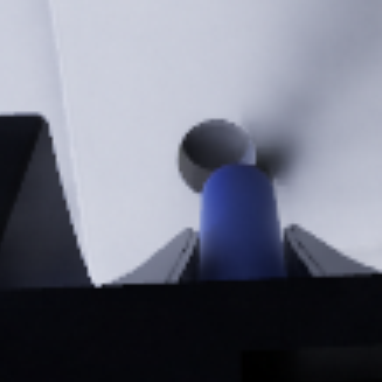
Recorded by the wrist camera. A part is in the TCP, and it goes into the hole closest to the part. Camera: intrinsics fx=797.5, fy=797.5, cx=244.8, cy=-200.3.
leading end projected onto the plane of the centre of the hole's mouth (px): (237, 185)
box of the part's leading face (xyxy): [200, 162, 275, 238]
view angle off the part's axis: 24°

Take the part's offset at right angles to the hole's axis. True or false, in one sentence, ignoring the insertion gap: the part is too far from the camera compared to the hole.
True, it is too far from the camera.
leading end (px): (238, 199)
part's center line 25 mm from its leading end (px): (241, 263)
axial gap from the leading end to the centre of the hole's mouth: 7 mm
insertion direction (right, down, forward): [-0.04, 0.04, 1.00]
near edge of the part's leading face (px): (236, 161)
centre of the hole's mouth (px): (216, 158)
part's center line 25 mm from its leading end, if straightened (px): (243, 264)

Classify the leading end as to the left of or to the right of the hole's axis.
right

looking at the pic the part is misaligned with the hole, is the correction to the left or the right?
to the left
